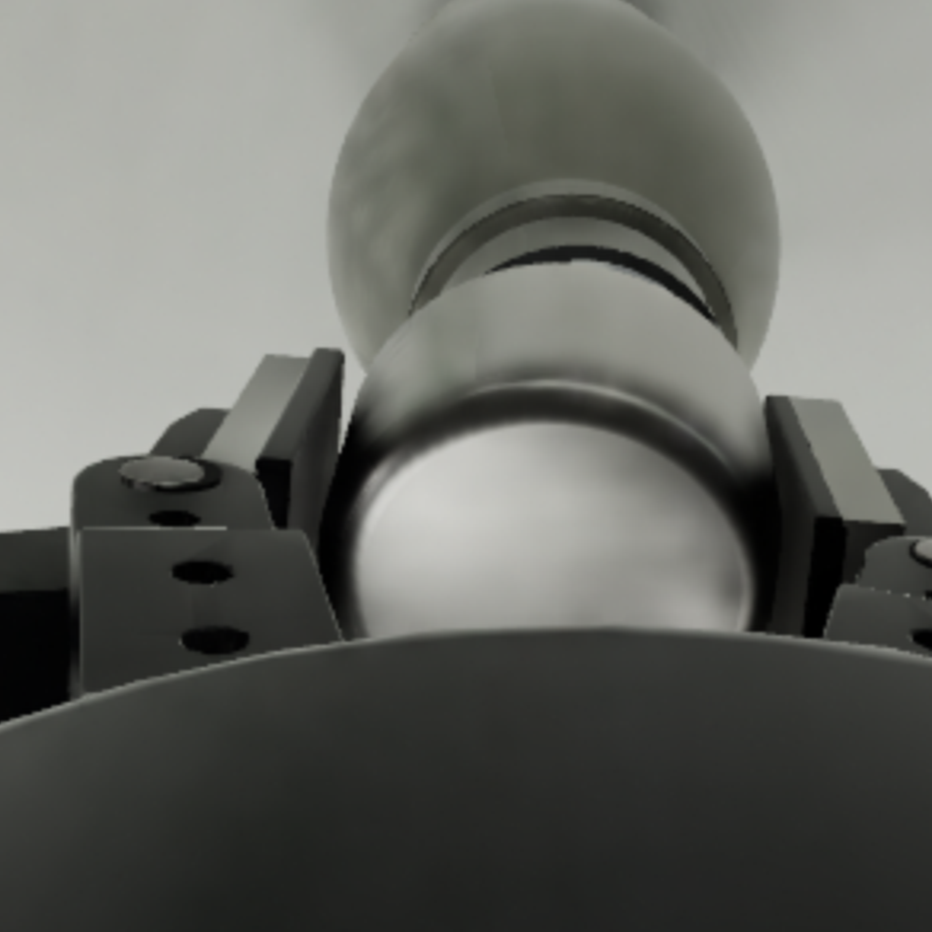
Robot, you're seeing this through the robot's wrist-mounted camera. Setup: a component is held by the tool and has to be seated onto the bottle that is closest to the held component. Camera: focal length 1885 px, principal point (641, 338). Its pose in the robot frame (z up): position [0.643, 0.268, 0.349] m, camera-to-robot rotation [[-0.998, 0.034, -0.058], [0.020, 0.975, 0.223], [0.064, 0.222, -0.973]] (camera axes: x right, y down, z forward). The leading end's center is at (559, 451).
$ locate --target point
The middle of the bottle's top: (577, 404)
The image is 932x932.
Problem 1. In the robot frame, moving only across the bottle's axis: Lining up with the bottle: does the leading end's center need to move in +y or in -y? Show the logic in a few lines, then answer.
Move right ≈ 2.1 mm, along [-1.00, -0.07, 0.00]
Move away from the camera ≈ -1.9 mm, along [-0.07, 1.00, 0.00]
y: 2.1 × -0.07 + -1.9 × 1.0 = -2.0 mm
Answer: -y
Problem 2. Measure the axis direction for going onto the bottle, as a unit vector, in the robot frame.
[0.00, 0.00, -1.00]
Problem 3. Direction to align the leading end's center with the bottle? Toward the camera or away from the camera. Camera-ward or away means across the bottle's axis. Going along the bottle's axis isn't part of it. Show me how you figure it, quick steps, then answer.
Leading end at (559, 451), bottle at (577, 404)
Gap along the axis ≈ 9.2 mm
Pushed straight on, it lands at (557, 425)
Its miss has a component of 18.9 px away from the camera
Scale that way ≈ 9.76 px/mm
Offset = 18.9 / 9.76 = 1.9 mm
Answer: Toward
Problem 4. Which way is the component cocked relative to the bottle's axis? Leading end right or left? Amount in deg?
Right, 4°
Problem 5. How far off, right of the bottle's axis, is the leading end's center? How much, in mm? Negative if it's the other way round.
-2.1
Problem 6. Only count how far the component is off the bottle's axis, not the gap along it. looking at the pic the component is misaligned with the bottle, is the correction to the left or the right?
to the right
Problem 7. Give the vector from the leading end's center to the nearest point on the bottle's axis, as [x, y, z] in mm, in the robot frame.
[-2.0, -2.1, 0.0]
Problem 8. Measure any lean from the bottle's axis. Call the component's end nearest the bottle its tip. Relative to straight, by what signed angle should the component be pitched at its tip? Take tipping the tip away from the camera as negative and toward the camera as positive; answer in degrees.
-10°
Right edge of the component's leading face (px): (766, 436)
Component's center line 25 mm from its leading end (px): (552, 588)
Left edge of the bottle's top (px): (413, 420)
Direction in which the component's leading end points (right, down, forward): [-0.02, -0.39, 0.92]
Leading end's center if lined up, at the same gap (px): (580, 429)
